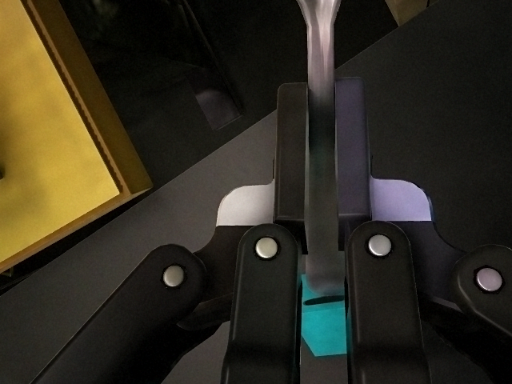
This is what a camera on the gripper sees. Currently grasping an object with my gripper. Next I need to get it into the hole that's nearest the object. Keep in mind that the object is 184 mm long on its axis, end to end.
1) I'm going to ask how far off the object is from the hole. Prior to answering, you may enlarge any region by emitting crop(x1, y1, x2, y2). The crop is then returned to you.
crop(250, 200, 390, 340)
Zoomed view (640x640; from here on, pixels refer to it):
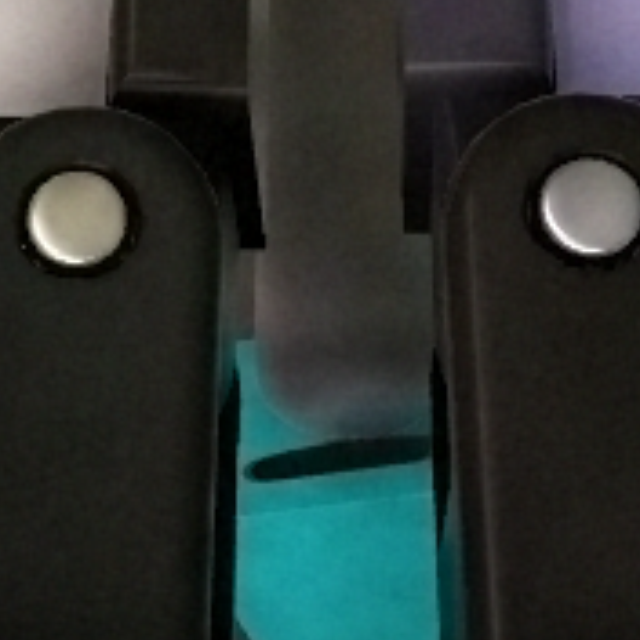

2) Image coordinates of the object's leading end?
[350, 431]

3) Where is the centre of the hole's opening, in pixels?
[340, 456]

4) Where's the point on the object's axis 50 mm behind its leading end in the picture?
[330, 57]

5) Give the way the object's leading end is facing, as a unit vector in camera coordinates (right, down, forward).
[0.13, 0.67, 0.73]

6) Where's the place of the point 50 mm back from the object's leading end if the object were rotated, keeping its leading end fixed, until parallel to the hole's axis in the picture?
[148, 41]

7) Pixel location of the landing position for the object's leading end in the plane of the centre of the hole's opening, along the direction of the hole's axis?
[361, 453]

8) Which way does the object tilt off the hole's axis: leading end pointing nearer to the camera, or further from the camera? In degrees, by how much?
Further, 10 degrees

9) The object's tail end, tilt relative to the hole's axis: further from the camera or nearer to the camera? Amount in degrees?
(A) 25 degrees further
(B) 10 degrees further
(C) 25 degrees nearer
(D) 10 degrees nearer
D

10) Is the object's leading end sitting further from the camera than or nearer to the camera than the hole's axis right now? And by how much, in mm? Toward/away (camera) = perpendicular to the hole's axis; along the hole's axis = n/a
Nearer, 0.7 mm

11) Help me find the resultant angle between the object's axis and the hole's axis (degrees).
16 degrees
